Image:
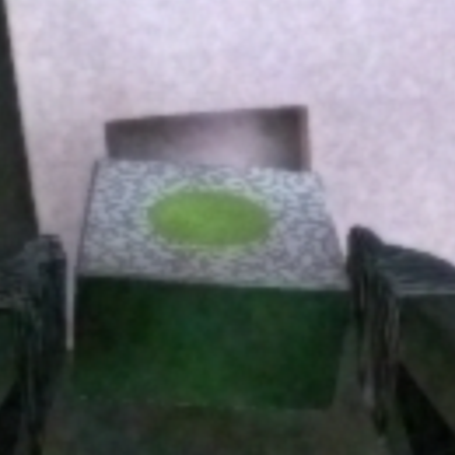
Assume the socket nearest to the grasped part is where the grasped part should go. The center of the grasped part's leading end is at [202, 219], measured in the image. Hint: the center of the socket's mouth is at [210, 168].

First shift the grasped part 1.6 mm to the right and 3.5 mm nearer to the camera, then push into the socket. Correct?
Not yet. That move goes the wrong way. Twist the grasped part 9° anticlockwise, as seen from its rear end. Move the grasped part 1.6 mm to the right and 3.5 mm further from the camera. Then slide it straight in.
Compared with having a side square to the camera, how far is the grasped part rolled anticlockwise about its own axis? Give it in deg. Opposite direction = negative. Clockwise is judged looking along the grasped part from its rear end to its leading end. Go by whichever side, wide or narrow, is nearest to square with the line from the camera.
-6
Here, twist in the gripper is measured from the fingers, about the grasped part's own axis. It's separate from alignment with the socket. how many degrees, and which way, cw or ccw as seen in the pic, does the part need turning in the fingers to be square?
4° ccw
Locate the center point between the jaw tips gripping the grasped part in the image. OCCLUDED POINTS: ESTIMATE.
[209, 259]
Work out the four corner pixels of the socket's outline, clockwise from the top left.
[102, 119], [307, 103], [313, 214], [116, 229]
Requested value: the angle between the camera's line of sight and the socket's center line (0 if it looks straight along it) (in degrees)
24
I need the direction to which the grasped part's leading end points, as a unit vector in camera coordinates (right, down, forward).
[-0.04, -0.34, 0.94]
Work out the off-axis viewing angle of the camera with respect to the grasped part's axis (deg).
28
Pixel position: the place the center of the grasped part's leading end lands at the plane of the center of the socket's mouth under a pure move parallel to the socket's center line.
[201, 152]
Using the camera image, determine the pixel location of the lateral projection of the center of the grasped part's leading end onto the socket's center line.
[212, 237]
